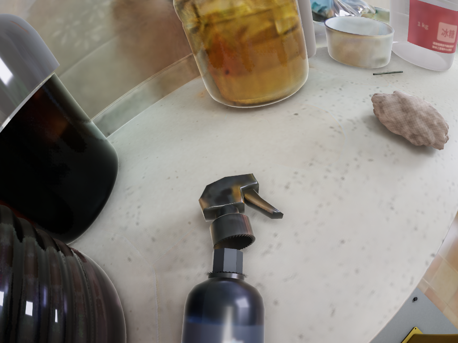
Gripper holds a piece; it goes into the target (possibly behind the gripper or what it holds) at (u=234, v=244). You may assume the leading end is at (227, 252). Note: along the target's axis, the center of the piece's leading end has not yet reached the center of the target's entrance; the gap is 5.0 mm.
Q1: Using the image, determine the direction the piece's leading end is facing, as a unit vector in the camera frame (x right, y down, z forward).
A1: [0.04, -0.78, 0.62]
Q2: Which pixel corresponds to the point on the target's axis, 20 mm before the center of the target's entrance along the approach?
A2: (241, 271)
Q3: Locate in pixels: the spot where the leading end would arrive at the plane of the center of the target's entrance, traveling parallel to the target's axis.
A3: (226, 246)
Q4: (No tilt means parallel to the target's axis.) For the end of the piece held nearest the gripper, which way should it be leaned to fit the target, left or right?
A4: right
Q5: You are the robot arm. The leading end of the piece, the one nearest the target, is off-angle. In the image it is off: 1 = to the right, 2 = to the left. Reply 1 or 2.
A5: 1
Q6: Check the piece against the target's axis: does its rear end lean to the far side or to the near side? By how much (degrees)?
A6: 3 degrees to the far side
